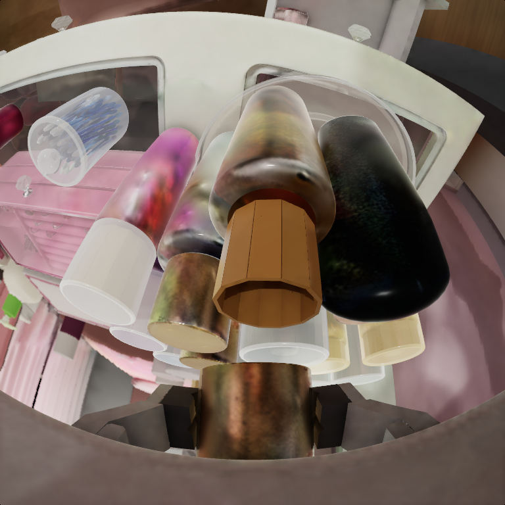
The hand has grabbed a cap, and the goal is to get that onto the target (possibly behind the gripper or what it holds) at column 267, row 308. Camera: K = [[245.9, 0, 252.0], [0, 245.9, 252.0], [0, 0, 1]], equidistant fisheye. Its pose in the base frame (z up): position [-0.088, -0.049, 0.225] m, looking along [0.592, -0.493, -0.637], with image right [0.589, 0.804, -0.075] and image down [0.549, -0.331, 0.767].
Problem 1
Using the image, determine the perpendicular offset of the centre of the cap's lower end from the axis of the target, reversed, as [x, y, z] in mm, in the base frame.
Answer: [-16.3, 14.8, 0.0]
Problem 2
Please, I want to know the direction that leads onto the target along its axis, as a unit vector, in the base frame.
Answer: [0.00, 0.00, -1.00]
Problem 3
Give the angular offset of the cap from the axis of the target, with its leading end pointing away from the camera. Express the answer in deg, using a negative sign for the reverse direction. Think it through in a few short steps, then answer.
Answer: If it were straight, the cap would be seen about 79° from end-on
It's seen about 80° from end-on
Its tail end leans 80 - 79 = 1° away from the camera, so its leading end points towards the camera
Answer: -1
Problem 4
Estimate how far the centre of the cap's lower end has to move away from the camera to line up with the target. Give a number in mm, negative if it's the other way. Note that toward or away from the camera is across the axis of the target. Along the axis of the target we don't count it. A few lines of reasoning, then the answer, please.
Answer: Leading end at (255, 373), target at (267, 308)
Gap along the axis ≈ 16.5 mm
Pushed straight on, it lands at (258, 332)
Its miss has a component of 24.8 px away from the camera
Scale that way ≈ 1.13 px/mm
Offset = 24.8 / 1.13 = 21.9 mm
Answer: -21.9
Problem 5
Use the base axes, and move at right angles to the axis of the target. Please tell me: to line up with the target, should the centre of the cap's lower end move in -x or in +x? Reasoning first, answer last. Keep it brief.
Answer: Move right ≈ 2.6 mm, along [0.58, 0.81, 0.00]
Move away from the camera ≈ -21.9 mm, along [0.81, -0.58, 0.00]
x: 2.6 × 0.58 + -21.9 × 0.81 = -16.2 mm
Answer: -x
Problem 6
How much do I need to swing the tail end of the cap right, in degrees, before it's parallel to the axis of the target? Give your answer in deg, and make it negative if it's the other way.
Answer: -4
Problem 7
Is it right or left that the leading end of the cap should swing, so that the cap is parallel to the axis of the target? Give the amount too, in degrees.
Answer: 4° right
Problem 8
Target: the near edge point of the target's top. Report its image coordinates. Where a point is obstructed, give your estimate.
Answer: (270, 277)
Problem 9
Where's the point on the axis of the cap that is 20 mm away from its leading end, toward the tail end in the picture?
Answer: (255, 427)
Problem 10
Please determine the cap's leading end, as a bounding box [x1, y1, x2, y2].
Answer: [199, 361, 310, 381]
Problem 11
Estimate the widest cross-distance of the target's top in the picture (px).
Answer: 109
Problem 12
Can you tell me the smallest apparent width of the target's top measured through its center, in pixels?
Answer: 50
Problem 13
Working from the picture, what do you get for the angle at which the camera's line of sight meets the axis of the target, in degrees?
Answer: 63
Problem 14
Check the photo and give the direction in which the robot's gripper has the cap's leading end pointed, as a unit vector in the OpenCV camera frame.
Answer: [0.00, -0.78, 0.62]
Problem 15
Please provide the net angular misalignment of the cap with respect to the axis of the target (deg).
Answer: 4
